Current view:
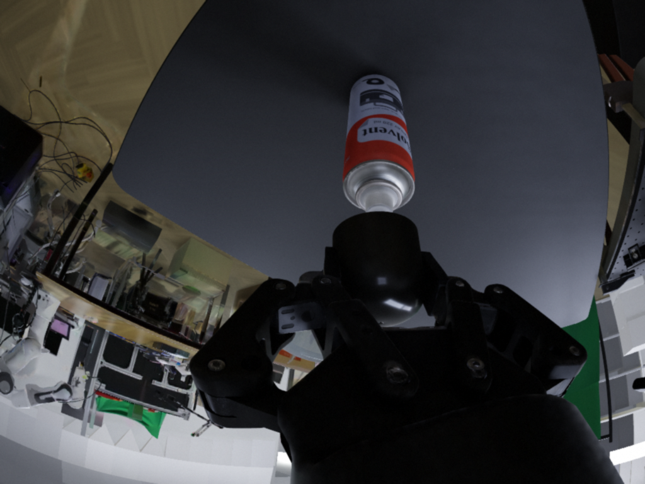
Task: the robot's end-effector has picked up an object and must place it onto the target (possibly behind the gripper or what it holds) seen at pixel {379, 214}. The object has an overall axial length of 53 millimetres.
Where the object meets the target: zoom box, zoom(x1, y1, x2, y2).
zoom(250, 180, 450, 380)
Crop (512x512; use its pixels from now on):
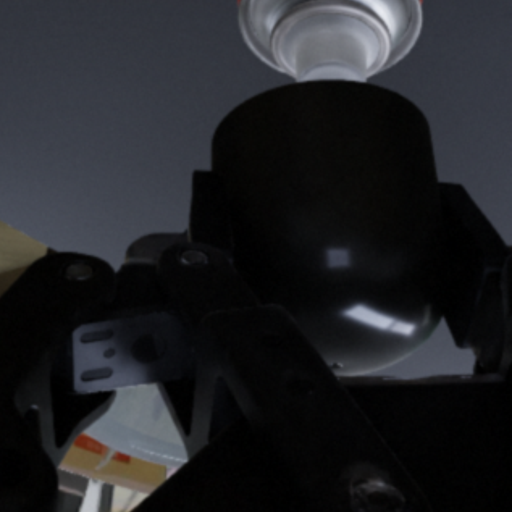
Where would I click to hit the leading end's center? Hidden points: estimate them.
(321, 147)
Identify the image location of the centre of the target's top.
(331, 86)
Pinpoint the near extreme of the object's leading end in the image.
(321, 78)
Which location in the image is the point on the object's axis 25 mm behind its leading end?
(327, 243)
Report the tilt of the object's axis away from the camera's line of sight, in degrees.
57
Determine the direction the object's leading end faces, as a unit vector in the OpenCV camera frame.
[0.04, -0.84, 0.54]
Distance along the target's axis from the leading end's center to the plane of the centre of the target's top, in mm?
20 mm
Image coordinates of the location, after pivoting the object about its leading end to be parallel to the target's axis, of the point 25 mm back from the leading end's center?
(319, 241)
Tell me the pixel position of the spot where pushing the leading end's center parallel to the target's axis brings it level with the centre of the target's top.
(321, 82)
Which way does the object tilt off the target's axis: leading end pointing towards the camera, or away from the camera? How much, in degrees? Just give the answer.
2° towards
